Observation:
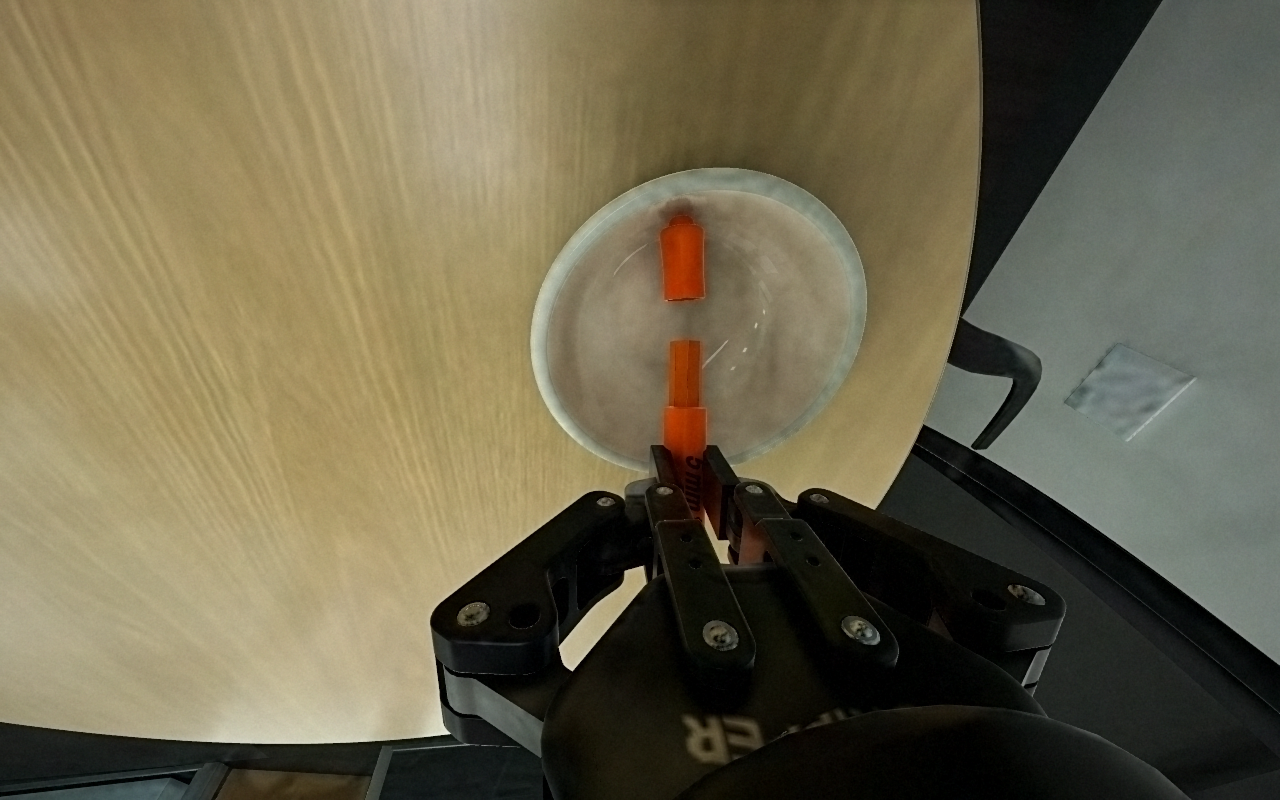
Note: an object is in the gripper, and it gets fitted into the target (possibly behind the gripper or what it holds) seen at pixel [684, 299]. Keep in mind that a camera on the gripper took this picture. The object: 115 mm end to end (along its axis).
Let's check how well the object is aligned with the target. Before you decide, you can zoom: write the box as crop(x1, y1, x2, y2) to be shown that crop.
crop(600, 260, 820, 480)
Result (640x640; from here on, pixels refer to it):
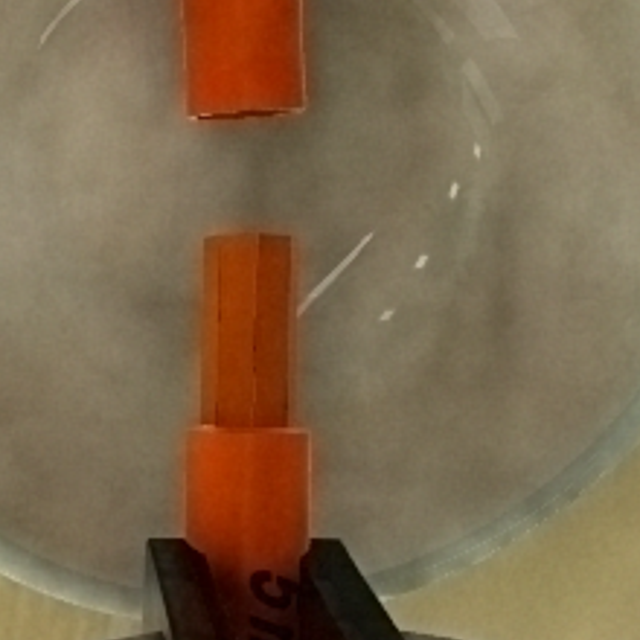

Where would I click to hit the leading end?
(251, 238)

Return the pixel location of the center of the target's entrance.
(246, 114)

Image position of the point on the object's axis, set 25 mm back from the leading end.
(247, 415)

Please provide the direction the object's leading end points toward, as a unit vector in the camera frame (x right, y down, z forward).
[0.01, -1.00, -0.05]

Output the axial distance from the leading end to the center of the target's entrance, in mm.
17.7

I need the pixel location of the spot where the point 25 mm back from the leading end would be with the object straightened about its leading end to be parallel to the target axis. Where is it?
(259, 412)

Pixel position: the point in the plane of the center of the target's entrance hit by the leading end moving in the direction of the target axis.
(245, 109)

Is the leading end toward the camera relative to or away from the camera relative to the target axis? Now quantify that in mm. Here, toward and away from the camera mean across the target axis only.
Can't tell exactly from this view: somewhere between 32.0 mm toward and 6.0 mm toward. I'd look again from closer, or from another side.

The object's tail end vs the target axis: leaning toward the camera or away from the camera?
toward

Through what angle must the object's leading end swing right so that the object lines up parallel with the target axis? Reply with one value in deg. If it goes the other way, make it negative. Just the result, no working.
-4
